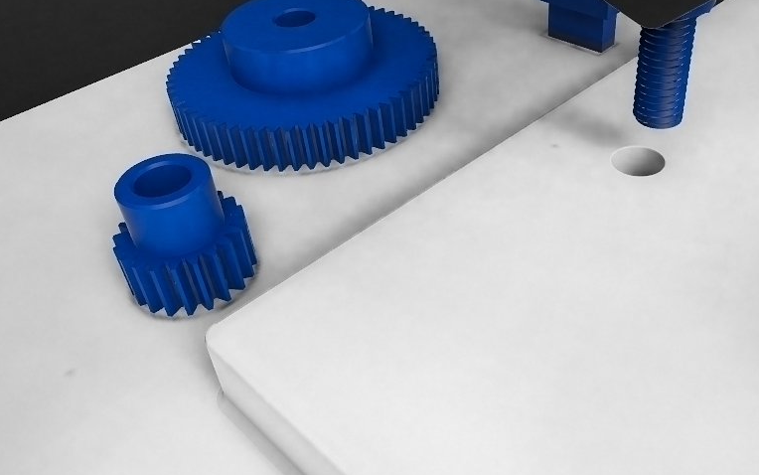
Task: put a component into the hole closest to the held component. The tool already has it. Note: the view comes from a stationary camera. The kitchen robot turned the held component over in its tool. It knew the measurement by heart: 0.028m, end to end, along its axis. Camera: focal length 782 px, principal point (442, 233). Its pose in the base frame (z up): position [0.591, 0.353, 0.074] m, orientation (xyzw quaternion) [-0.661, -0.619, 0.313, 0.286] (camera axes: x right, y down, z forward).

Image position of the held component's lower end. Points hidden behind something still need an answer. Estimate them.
(657, 115)
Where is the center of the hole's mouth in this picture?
(637, 160)
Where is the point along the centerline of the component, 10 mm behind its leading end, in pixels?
(663, 62)
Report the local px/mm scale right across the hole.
5.9
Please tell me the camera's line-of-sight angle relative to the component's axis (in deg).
58
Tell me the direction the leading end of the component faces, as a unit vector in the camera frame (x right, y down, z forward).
[0.08, 0.75, 0.65]
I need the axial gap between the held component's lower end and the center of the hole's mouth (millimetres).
9
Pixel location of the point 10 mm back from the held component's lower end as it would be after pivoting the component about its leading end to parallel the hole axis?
(664, 61)
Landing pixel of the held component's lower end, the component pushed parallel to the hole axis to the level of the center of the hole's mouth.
(651, 158)
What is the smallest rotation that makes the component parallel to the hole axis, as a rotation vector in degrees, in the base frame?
[-1, -1, 0]
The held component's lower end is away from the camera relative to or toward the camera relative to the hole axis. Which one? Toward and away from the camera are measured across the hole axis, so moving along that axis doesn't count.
away
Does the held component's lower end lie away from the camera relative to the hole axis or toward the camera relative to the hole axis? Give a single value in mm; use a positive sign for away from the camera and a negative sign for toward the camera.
1
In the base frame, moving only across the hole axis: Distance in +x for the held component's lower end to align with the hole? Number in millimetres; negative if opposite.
0
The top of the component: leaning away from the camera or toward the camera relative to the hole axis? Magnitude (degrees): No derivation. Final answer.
1° toward
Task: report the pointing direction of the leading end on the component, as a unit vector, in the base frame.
[-0.02, 0.02, -1.00]
